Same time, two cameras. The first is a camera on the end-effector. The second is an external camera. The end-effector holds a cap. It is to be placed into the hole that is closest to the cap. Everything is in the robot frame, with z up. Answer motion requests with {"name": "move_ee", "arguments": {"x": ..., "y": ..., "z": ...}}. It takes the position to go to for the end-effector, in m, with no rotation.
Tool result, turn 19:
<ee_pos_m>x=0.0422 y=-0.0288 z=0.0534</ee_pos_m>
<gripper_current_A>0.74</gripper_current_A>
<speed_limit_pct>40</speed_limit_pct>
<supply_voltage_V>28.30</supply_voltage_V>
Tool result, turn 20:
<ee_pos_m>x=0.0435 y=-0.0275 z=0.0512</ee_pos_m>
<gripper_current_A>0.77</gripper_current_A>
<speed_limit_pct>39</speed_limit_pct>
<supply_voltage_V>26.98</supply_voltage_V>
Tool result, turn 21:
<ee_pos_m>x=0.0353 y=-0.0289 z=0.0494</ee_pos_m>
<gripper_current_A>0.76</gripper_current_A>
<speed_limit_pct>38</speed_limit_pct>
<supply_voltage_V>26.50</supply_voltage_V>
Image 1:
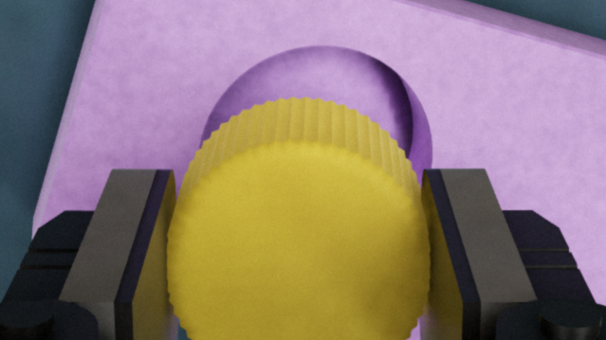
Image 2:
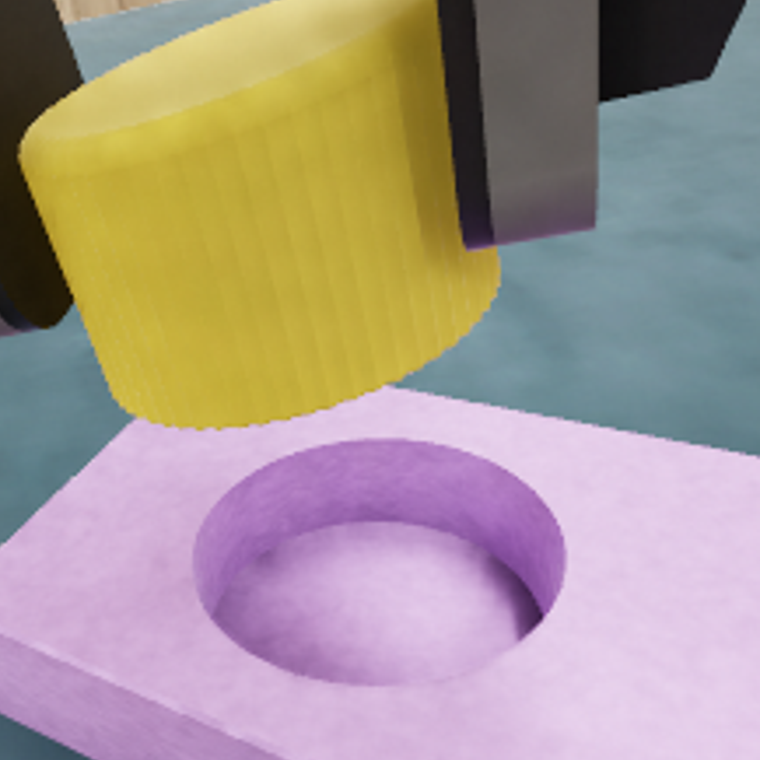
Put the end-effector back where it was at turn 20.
{"name": "move_ee", "arguments": {"x": 0.0435, "y": -0.0275, "z": 0.0512}}
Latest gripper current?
0.76 A
